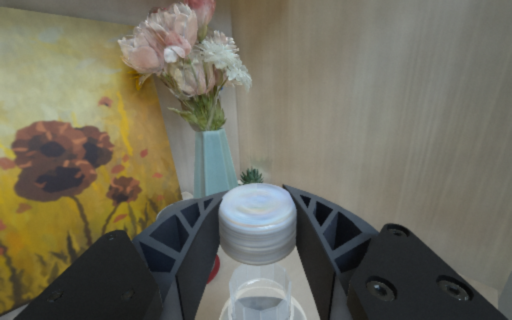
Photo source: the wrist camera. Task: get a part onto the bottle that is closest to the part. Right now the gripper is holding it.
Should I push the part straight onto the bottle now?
No. Swing the part's tail end 4° away from the viewer, pivoting on its leading end. Shift the part 2.7 mm toward the viewer. Then push it straight on.
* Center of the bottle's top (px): (260, 282)
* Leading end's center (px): (258, 233)
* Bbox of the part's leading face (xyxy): [219, 210, 297, 266]
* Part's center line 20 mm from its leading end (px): (257, 202)
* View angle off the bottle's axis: 41°
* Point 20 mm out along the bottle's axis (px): (258, 253)
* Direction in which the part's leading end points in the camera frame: [0.02, 0.92, 0.39]
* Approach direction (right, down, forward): [0.04, 0.95, 0.32]
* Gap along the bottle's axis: 30.7 mm
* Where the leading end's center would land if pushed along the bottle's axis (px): (259, 278)
